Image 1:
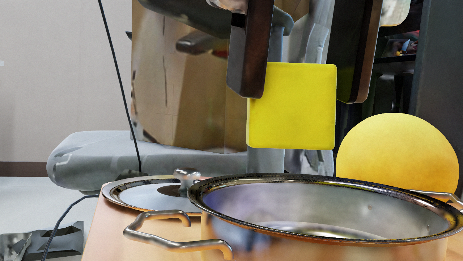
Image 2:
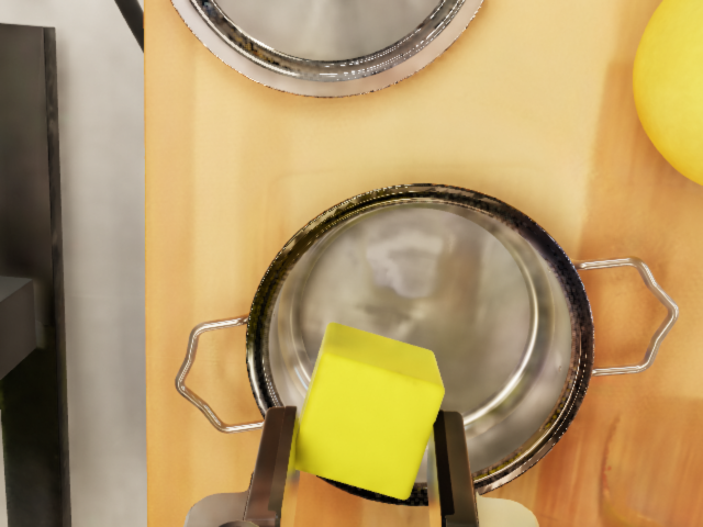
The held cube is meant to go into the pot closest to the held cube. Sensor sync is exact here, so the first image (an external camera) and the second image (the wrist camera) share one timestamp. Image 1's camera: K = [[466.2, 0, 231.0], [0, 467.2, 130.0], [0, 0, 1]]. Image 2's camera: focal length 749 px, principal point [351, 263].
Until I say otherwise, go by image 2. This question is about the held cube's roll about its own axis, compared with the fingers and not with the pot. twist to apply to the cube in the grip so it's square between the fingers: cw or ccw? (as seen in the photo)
ccw
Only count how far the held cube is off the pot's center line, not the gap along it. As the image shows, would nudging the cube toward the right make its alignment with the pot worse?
No
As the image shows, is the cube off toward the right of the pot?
No
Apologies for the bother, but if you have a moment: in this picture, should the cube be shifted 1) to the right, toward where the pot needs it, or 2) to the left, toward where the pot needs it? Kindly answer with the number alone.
1
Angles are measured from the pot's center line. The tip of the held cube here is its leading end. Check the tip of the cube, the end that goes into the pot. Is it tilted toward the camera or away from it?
Away from it
